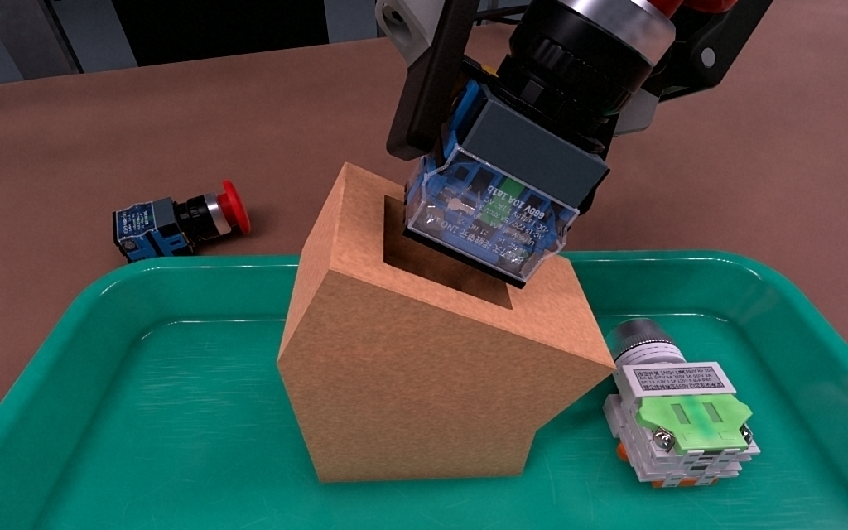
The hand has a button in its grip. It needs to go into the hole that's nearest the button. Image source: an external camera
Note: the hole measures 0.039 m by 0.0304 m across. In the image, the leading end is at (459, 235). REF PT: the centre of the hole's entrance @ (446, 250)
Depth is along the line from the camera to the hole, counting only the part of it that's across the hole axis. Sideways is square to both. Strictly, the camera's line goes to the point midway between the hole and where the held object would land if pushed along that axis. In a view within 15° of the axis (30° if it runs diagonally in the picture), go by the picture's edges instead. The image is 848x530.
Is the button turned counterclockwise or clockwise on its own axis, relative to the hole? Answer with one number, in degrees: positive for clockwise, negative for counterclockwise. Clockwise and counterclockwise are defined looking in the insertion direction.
6
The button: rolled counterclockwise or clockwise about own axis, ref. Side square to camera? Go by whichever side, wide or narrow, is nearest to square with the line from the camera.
counterclockwise
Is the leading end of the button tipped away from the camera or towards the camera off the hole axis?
towards
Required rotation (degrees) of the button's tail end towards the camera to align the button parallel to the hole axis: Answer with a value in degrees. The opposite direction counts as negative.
6
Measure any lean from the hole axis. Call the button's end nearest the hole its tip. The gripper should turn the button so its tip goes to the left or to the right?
So the tip goes to the left.
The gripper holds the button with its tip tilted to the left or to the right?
The tip is tilted to the right.
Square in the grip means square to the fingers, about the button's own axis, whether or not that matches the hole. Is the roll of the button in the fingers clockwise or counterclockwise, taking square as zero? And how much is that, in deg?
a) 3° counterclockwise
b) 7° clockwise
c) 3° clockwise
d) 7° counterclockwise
b
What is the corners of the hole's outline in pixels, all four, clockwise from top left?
(384, 193), (494, 241), (513, 311), (382, 263)
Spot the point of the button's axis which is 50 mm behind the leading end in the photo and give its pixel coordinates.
(574, 61)
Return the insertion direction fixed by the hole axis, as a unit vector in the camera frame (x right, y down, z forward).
[-0.48, 0.67, 0.56]
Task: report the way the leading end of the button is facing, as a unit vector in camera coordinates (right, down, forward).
[-0.47, 0.74, 0.47]
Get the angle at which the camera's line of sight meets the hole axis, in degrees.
59°
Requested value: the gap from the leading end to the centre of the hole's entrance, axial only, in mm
6.2 mm
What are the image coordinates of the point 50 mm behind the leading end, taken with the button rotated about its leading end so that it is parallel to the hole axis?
(583, 68)
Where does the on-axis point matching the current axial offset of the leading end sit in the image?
(458, 234)
